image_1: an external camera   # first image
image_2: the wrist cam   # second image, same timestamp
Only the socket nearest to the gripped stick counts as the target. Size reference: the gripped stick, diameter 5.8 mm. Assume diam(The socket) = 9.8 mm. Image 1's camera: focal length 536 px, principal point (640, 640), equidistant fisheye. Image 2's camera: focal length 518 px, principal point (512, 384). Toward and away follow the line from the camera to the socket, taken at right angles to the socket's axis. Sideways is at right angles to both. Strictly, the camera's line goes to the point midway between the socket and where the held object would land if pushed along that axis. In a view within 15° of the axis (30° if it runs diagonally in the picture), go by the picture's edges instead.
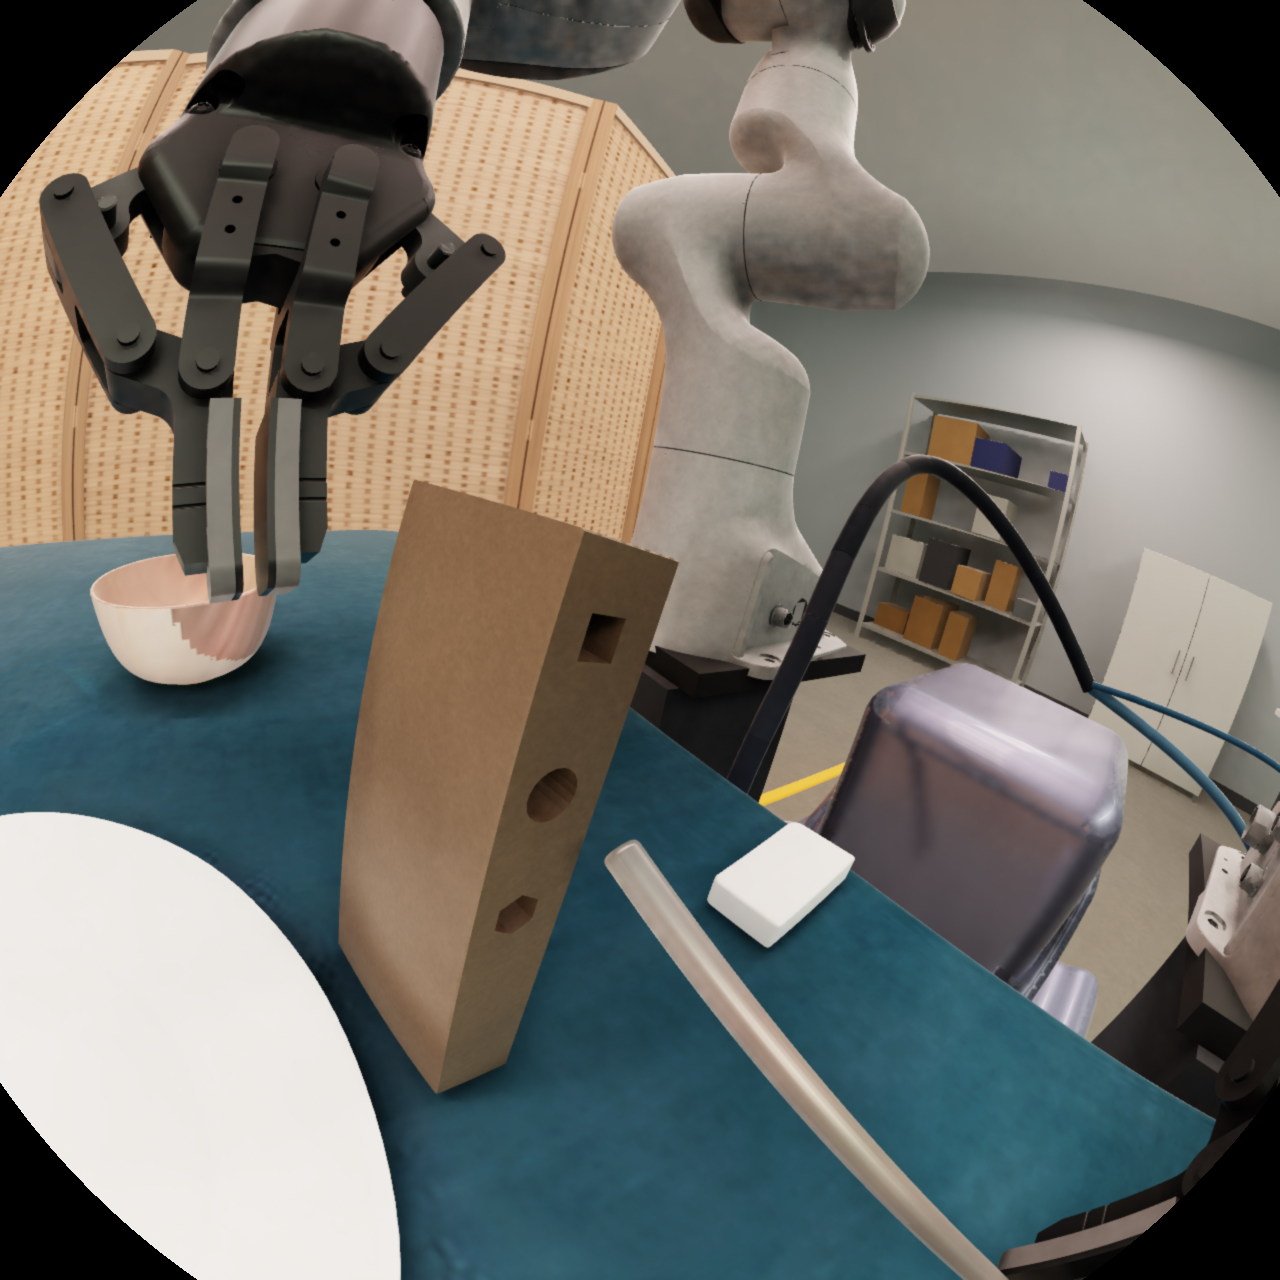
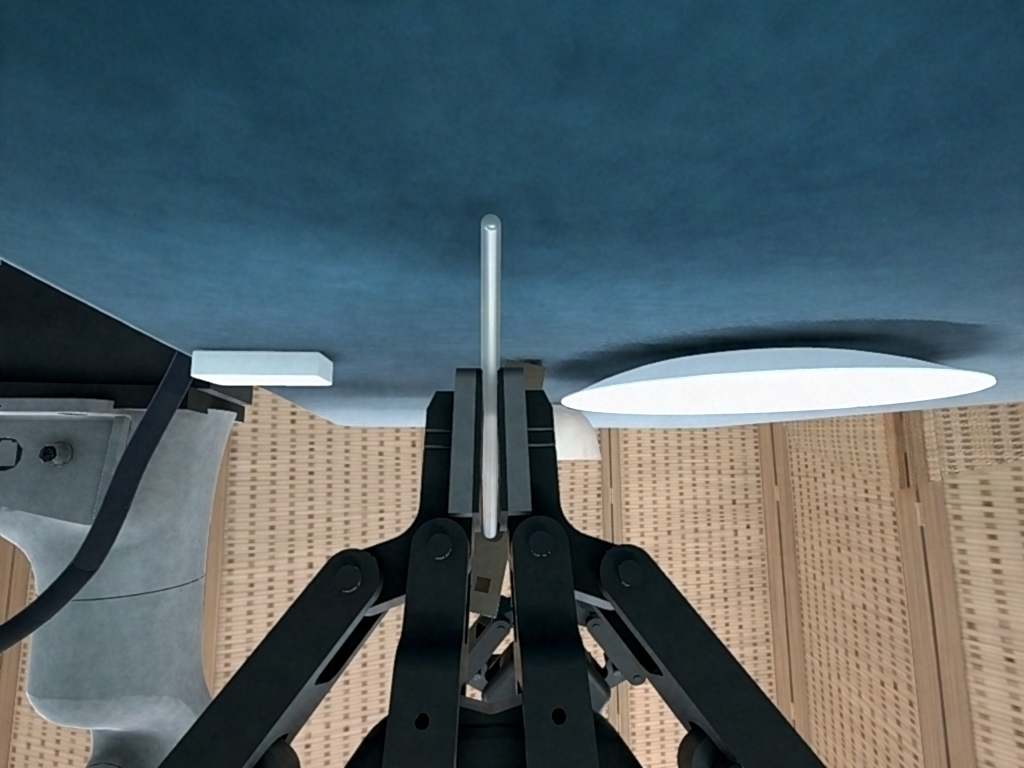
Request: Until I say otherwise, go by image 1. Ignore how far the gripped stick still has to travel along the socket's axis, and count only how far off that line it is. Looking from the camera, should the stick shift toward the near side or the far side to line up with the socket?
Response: Near side
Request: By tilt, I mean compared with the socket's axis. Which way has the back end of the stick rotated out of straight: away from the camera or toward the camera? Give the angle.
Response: Away from the camera, 19°
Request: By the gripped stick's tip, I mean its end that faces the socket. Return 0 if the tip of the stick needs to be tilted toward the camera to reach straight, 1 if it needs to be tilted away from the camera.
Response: 1
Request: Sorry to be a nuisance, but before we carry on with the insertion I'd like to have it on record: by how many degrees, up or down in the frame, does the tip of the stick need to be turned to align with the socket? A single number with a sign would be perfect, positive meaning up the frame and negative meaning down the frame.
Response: -18°
